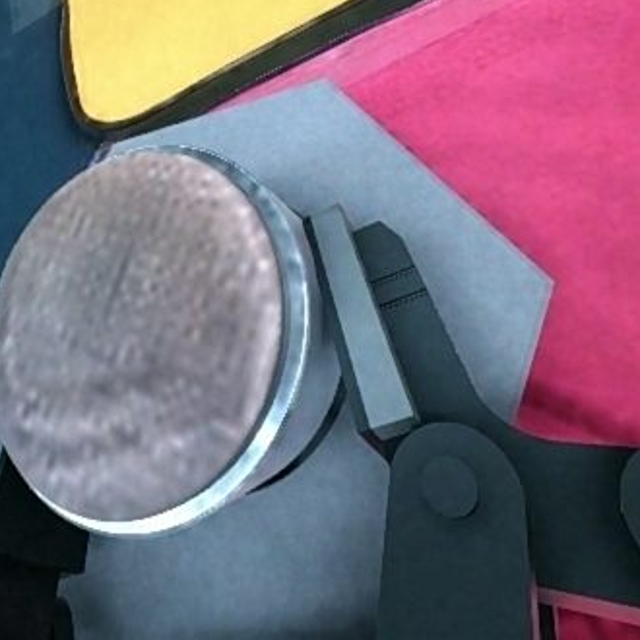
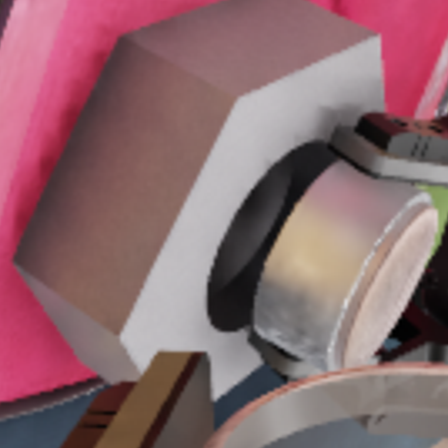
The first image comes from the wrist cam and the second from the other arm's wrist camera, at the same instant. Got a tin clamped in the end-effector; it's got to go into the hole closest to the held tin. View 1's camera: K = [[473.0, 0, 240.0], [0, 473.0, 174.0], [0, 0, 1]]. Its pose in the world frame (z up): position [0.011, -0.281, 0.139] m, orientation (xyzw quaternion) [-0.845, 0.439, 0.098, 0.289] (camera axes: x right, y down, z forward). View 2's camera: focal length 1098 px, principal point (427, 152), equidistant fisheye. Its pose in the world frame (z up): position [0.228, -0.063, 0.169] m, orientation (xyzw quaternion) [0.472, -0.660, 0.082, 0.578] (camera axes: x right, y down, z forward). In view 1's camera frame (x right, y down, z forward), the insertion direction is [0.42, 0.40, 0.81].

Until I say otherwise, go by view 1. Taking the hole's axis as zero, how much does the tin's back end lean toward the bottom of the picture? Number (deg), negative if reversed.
4
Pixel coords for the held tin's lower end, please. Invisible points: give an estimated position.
(201, 323)
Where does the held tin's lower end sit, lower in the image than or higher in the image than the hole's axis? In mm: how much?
0 mm
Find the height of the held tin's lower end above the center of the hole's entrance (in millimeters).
10 mm
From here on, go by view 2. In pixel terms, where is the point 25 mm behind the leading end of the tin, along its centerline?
(384, 286)
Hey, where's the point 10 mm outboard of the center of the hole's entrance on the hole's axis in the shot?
(303, 254)
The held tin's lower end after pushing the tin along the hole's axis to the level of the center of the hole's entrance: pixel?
(281, 231)
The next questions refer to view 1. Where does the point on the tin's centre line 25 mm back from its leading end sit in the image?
(126, 313)
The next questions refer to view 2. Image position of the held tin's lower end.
(308, 246)
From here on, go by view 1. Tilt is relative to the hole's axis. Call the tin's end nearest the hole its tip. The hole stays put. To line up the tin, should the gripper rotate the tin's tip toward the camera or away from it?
Rotate the tip 3° toward the camera.
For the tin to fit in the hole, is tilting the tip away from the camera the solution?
No
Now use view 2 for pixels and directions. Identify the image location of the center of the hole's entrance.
(275, 238)
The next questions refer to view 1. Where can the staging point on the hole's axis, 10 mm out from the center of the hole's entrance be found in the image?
(190, 319)
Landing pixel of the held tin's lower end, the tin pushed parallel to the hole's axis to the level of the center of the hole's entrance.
(223, 330)
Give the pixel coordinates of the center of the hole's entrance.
(213, 326)
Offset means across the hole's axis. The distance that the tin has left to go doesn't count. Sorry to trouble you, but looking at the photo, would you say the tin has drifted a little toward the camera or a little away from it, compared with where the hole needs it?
toward
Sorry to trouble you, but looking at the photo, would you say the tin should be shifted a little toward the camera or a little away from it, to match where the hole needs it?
away
